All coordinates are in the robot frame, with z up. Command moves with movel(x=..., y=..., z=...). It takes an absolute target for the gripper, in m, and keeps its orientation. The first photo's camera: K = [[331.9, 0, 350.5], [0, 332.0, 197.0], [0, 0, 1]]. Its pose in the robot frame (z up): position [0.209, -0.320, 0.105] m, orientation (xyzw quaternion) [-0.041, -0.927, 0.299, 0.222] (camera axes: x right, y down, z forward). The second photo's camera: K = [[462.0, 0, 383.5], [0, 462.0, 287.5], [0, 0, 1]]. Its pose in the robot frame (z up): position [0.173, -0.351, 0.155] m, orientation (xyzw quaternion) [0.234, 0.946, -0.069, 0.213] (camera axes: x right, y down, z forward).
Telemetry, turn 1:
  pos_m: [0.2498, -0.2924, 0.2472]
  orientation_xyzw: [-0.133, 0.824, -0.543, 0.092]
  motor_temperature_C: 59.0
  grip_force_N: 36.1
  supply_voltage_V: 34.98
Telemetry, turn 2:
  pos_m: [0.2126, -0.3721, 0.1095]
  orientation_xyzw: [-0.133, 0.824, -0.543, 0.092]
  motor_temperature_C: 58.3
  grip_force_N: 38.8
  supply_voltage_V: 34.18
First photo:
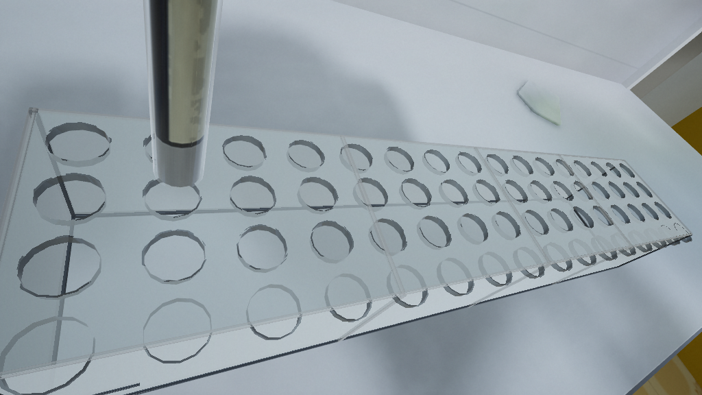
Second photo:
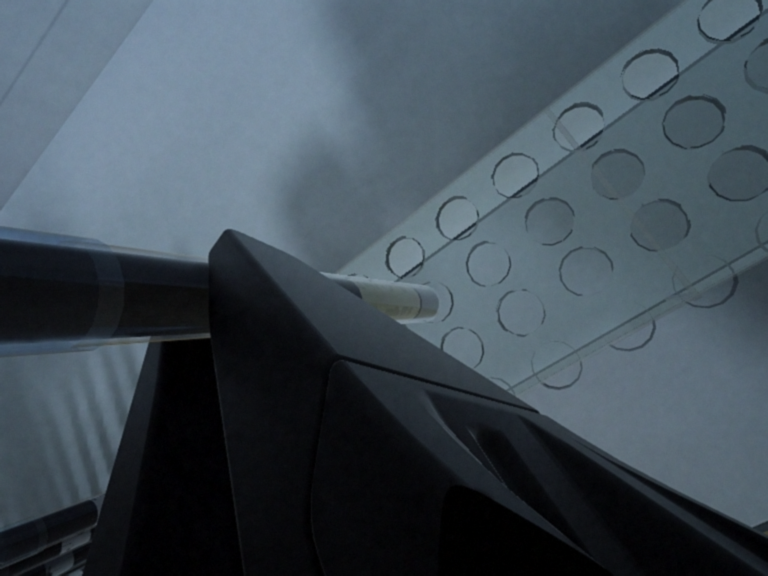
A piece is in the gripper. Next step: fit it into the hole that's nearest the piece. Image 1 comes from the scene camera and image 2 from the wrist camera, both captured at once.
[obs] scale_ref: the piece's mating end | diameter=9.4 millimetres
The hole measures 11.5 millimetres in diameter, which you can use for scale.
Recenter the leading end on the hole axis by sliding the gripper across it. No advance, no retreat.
movel(x=0.2139, y=-0.3732, z=0.1095)

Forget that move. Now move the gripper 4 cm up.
movel(x=0.2126, y=-0.3721, z=0.1495)
